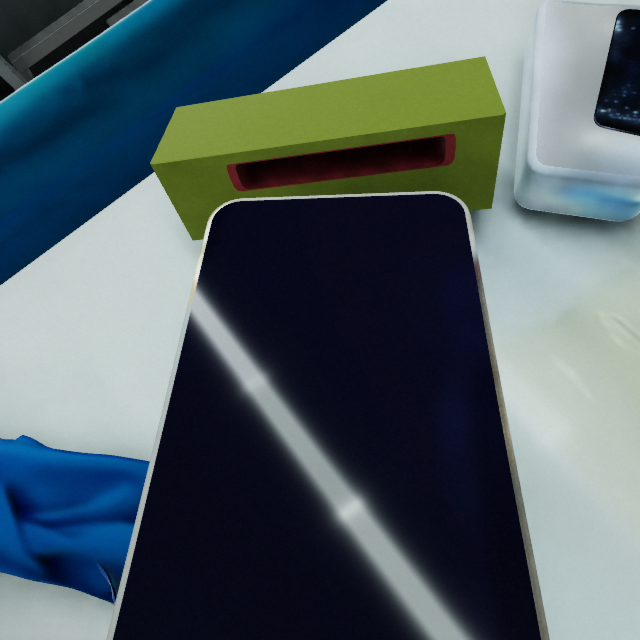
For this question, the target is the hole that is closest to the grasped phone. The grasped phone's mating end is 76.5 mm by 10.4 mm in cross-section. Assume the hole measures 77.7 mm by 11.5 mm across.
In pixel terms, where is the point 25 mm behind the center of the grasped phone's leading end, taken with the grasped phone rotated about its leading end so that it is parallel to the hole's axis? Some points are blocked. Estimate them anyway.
x=333, y=264
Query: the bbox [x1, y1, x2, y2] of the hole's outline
[233, 135, 446, 190]
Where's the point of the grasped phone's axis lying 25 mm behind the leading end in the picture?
x=334, y=269
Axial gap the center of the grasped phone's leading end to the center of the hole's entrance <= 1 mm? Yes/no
no
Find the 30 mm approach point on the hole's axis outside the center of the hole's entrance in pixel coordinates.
x=335, y=218
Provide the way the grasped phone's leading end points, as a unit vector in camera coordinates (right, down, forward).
[0.05, -0.85, 0.52]
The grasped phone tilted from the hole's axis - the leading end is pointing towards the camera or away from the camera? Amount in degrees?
5° towards
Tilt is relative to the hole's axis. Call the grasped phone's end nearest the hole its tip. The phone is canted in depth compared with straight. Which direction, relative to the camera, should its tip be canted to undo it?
Away from the camera
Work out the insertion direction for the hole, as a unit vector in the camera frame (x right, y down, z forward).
[0.05, -0.80, 0.59]
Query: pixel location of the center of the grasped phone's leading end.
x=336, y=204
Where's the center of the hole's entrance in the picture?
x=337, y=164
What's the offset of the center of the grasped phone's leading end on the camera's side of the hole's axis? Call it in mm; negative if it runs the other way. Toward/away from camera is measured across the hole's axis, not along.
9.9
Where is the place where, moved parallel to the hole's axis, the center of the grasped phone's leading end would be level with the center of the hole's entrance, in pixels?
x=339, y=140
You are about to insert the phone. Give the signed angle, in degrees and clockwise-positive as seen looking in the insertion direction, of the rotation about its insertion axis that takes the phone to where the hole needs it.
-6°
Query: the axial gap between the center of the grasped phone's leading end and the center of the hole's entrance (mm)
35.2
